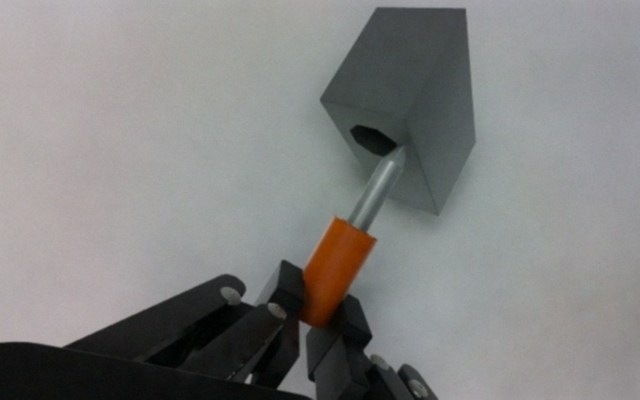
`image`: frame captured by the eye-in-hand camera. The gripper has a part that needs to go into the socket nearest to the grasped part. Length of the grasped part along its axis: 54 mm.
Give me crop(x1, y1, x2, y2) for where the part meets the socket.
crop(300, 90, 510, 300)
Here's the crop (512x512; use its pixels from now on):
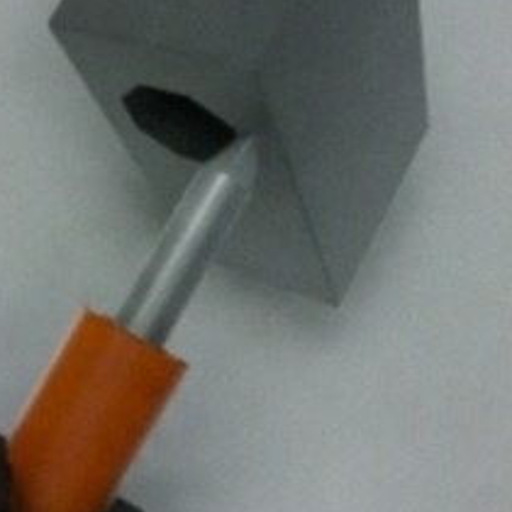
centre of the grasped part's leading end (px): (252,134)
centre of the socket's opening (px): (182,128)
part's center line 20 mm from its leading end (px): (163,288)
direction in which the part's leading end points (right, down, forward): [0.50, -0.87, -0.03]
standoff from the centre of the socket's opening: 1 mm
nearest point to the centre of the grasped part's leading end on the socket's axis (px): (179,134)
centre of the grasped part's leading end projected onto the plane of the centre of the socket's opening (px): (255,127)
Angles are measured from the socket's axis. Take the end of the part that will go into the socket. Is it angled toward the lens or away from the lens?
Toward the lens
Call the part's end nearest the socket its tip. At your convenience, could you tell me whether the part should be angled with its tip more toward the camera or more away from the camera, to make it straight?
Away
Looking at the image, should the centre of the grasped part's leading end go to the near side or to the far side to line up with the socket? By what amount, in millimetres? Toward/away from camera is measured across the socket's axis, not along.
10 mm to the far side
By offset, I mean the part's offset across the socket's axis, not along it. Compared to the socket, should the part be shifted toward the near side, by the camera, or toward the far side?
Toward the far side, 10 mm.
